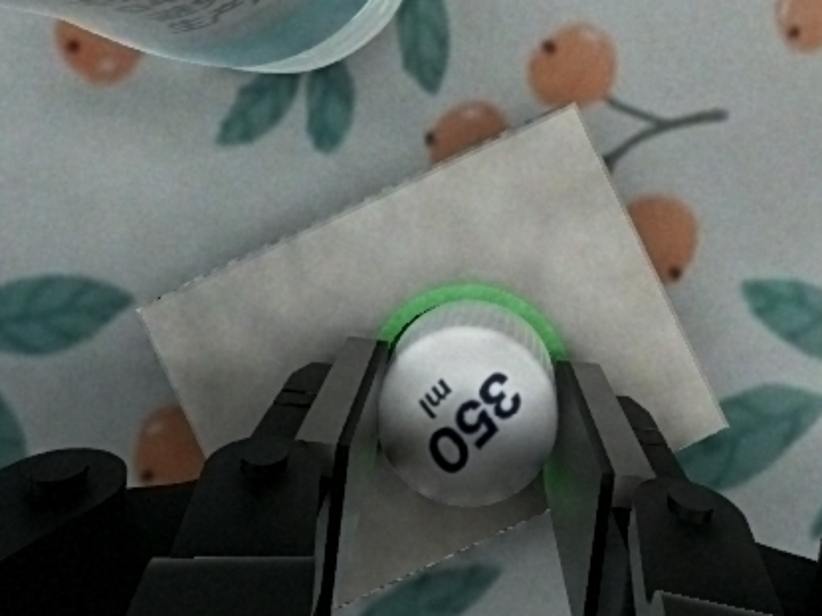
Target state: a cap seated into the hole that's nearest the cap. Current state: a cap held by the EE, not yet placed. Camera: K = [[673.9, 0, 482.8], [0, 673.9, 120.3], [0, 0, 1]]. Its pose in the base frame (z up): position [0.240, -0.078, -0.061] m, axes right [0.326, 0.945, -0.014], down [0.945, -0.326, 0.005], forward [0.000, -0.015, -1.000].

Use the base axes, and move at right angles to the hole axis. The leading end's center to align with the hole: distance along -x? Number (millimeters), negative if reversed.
-2.1
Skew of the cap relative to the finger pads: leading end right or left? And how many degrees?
3° right
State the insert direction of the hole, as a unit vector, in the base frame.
[0.00, 0.00, -1.00]
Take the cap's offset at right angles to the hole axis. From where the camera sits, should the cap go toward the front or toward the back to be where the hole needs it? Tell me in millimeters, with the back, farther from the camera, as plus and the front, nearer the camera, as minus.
+2.5 mm
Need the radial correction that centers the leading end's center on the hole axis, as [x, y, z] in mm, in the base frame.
[2.1, -1.5, 0.0]
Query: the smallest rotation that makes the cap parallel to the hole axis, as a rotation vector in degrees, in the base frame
[-2, -1, 0]
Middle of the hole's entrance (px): [467, 389]
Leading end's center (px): [470, 380]
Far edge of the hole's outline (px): [459, 477]
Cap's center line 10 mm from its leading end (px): [467, 406]
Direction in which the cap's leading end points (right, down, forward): [0.03, -0.04, 1.00]
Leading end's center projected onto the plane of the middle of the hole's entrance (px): [471, 375]
